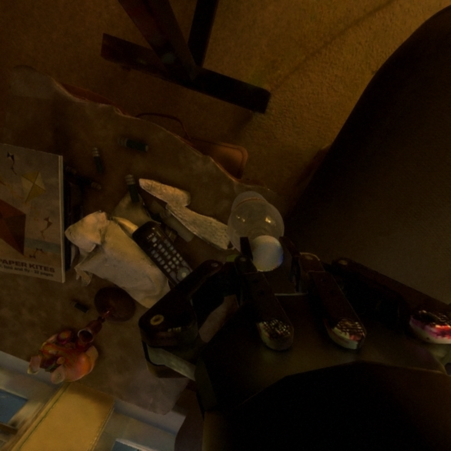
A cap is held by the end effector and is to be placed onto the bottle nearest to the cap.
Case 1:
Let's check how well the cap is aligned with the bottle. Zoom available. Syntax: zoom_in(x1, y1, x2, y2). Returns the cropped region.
zoom_in(210, 210, 310, 310)
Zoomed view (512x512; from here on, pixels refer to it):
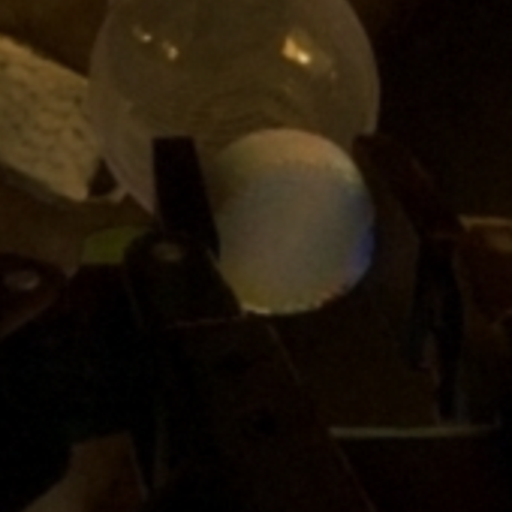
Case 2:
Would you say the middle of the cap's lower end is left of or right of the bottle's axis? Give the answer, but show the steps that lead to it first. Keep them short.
Leading end at (276, 207), bottle at (251, 165)
Gap along the axis ≈ 20.0 mm
Pushed straight on, it lands at (262, 165)
Its miss has a component of 10.8 px right
Scale that way ≈ 5.51 px/mm
Offset = 10.8 / 5.51 = 2.0 mm
=> right
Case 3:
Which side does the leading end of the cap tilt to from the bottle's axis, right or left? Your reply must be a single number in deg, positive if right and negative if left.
-1
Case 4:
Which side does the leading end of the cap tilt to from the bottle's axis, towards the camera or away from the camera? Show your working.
If it were straight, the cap would be seen about 23° from end-on
It's seen about 32° from end-on
Its back end leans 32 - 23 = 9° away from the camera, so its leading end points towards the camera
=> towards
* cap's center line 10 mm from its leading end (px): (287, 240)
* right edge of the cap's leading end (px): (363, 182)
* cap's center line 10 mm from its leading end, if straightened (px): (284, 232)
